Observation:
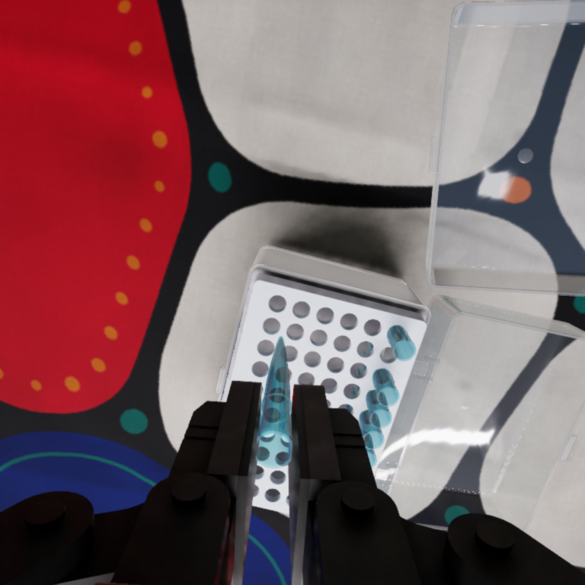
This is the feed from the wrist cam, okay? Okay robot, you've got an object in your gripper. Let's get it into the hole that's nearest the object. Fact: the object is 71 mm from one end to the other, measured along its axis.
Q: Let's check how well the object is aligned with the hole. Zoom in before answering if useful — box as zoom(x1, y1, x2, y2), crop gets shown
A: zoom(220, 280, 340, 400)
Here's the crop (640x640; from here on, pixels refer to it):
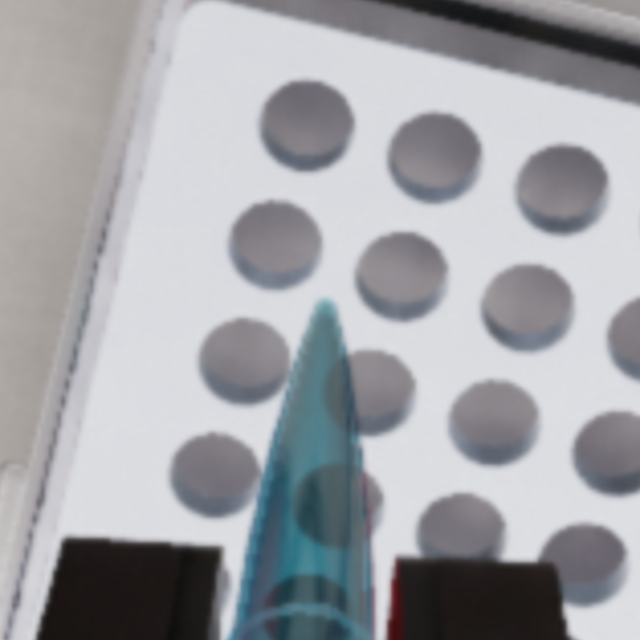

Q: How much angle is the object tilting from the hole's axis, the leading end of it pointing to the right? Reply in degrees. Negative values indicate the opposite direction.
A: -1

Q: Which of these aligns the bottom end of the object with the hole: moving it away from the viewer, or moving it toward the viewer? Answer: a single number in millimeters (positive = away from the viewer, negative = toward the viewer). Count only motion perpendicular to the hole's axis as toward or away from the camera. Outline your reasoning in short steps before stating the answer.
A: Leading end at (325, 309), hole at (307, 125)
Gap along the axis ≈ 42.4 mm
Pushed straight in, it lands at (346, 109)
Its miss has a component of 20.8 px toward the viewer
Scale that way ≈ 11.94 px/mm
Offset = 20.8 / 11.94 = 1.7 mm
Answer: 1.7

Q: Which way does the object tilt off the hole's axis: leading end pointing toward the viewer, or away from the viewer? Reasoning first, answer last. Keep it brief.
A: If it were straight, the object would be seen about 22° from end-on
It's seen about 20° from end-on
Its rear end leans 22 - 20 = 2° toward the viewer, so its leading end points away from the viewer
Answer: Away

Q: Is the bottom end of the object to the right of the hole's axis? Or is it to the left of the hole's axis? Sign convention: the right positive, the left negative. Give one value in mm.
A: 3.0

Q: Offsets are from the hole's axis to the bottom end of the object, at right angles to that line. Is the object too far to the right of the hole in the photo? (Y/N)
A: Y

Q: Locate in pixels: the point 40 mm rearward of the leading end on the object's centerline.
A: (308, 573)

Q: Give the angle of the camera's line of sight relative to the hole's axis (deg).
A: 18 degrees

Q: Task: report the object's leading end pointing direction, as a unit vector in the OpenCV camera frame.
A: [0.00, -0.25, 0.97]

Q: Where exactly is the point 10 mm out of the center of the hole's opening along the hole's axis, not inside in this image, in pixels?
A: (301, 166)
